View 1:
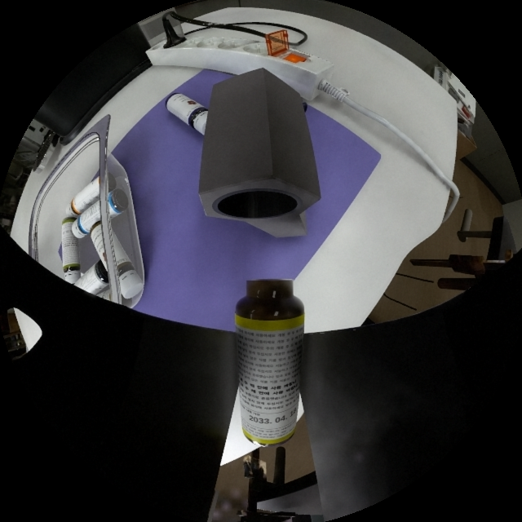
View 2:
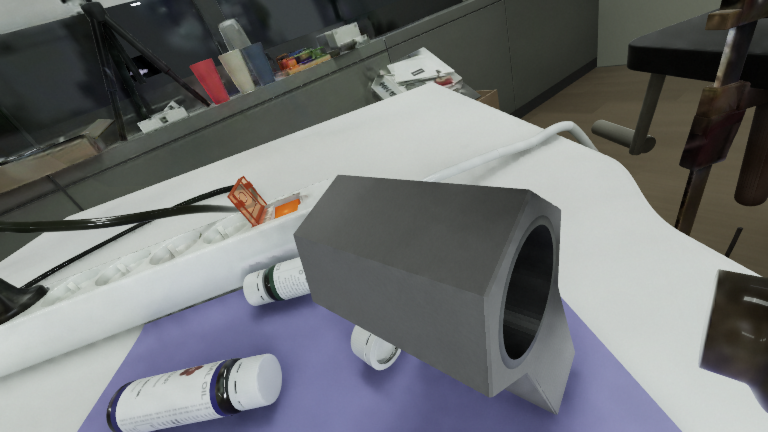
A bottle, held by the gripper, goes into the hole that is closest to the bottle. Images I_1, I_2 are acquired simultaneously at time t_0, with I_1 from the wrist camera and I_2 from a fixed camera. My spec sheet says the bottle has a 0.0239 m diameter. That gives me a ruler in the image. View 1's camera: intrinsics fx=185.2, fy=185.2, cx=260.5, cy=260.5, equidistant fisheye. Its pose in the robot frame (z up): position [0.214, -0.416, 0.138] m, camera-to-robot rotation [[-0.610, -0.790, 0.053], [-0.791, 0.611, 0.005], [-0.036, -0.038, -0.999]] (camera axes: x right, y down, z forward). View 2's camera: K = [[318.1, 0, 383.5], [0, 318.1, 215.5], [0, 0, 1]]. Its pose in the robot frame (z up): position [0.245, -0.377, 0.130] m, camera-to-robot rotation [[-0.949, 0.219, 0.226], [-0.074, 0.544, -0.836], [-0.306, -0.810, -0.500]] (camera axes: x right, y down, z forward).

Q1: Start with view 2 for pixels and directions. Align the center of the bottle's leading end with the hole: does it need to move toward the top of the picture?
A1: no
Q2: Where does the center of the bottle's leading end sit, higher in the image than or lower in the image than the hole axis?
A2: higher
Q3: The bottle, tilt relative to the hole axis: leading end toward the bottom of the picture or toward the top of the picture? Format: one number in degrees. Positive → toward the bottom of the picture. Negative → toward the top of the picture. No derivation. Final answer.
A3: -1
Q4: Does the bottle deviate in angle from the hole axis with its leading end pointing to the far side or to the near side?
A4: far side
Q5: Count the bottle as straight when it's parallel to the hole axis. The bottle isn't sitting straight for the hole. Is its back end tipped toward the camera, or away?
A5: Toward
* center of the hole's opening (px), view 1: (257, 207)
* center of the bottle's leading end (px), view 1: (269, 279)
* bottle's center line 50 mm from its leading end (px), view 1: (269, 400)
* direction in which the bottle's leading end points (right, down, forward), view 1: [-0.01, -1.00, 0.05]
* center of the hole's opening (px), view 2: (531, 291)
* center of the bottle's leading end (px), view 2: (708, 317)
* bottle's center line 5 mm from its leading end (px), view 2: (755, 330)
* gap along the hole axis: 26 mm
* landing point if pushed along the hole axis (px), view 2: (536, 275)
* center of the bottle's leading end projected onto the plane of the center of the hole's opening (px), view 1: (266, 204)
